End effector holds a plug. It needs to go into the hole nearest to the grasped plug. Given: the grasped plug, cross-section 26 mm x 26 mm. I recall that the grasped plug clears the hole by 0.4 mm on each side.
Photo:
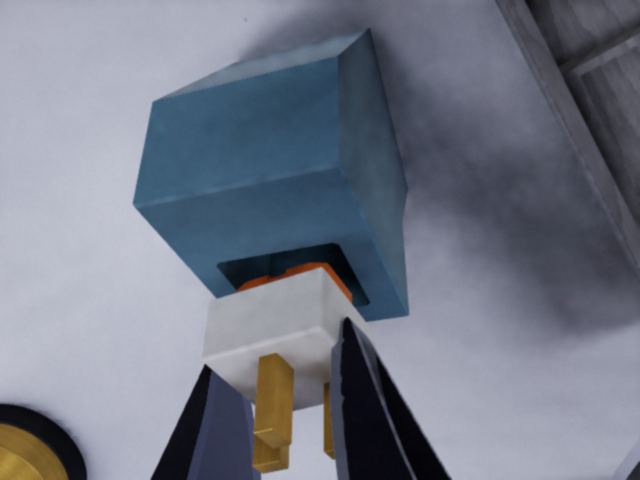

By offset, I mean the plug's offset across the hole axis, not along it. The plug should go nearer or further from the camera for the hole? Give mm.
Further, 3.4 mm.

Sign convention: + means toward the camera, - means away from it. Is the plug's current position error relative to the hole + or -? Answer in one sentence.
The error is +.

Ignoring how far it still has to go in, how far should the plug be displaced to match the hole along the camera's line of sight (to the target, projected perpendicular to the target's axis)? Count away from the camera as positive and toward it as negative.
+3.4 mm

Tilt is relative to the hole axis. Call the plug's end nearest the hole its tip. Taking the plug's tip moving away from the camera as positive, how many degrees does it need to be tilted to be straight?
-6°

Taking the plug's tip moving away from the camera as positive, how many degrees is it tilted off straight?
6°

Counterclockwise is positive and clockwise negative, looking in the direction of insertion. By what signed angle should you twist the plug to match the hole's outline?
-8°

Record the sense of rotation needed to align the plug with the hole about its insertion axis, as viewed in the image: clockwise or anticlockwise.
clockwise

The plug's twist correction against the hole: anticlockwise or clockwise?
The twist correction is clockwise.
